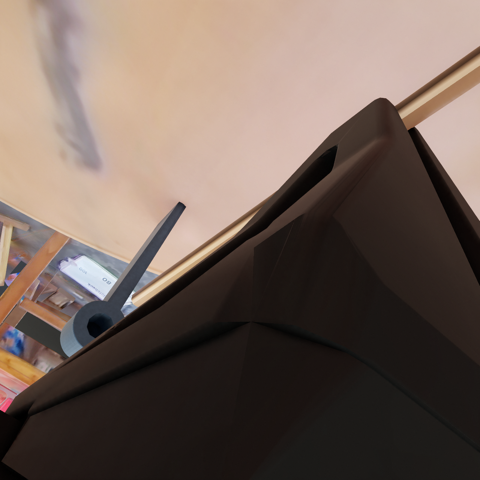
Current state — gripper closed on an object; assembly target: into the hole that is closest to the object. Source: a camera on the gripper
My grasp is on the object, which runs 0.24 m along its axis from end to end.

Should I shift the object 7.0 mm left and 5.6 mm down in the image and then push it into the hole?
Not yet. Tilt the object's tail end 7.0° left and 5.0° down in the image, pivoting on its leading end. Then make that move, and guide it straight in.
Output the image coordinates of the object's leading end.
(137, 300)
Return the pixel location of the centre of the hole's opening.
(100, 326)
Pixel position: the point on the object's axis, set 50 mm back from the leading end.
(207, 252)
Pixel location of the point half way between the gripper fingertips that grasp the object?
(373, 131)
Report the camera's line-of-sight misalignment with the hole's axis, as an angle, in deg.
15.4°
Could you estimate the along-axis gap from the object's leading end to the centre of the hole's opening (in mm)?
26.7 mm
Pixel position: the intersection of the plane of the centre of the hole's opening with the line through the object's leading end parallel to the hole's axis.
(118, 313)
